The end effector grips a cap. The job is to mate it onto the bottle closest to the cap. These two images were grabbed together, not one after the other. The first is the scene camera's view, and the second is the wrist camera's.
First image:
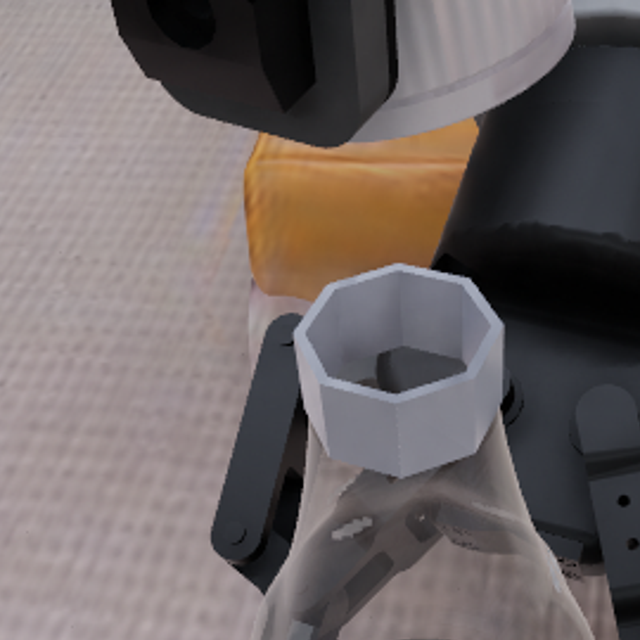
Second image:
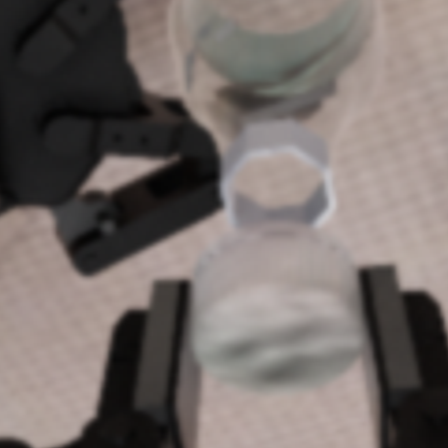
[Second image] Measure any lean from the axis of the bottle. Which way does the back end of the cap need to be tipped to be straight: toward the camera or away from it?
The back end needs to be tipped toward the camera.

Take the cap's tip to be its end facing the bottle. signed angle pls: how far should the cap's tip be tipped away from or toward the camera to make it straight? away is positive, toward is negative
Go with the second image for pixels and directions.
+12°

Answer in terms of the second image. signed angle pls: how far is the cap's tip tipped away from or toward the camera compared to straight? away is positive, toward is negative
-12°

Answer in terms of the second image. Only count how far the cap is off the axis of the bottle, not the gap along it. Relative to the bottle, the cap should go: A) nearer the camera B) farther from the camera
B

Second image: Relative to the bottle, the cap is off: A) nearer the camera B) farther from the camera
A

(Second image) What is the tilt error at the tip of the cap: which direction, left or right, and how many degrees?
Left, 2°

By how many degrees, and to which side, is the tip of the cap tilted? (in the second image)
2° to the left
